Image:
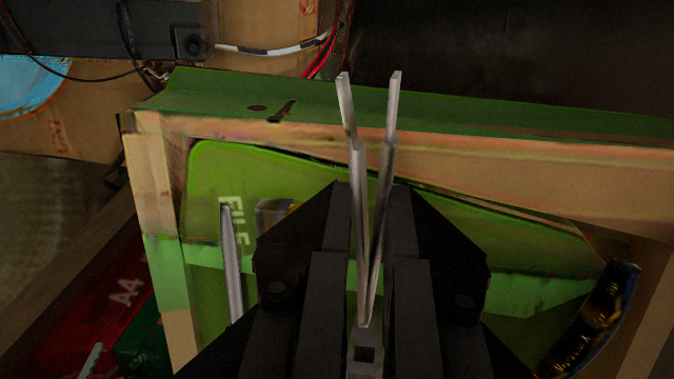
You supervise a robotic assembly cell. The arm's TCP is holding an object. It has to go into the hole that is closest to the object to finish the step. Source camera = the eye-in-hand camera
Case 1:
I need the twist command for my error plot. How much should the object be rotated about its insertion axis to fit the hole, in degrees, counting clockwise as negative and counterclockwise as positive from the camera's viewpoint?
10°
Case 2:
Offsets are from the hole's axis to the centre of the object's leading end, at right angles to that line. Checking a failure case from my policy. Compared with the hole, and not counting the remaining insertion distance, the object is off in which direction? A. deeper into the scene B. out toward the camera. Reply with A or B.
B
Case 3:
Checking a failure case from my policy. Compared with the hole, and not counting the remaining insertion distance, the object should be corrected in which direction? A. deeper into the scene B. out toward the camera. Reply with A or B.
A
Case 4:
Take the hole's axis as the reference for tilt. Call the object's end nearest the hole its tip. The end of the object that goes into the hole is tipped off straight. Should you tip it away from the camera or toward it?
toward
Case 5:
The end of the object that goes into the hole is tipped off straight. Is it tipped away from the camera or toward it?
away
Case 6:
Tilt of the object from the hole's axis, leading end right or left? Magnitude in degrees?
1° left
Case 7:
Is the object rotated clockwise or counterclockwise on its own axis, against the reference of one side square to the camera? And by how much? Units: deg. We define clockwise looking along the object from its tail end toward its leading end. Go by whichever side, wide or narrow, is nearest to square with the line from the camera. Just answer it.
13° clockwise
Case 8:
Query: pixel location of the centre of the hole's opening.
(363, 354)
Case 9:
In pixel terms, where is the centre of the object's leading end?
(364, 322)
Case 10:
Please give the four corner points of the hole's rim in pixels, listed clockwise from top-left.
(354, 345), (375, 347), (373, 363), (352, 361)
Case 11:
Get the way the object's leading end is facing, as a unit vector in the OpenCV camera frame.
[0.00, 0.82, 0.57]
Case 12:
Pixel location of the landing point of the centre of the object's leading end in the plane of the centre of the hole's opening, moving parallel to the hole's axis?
(363, 357)
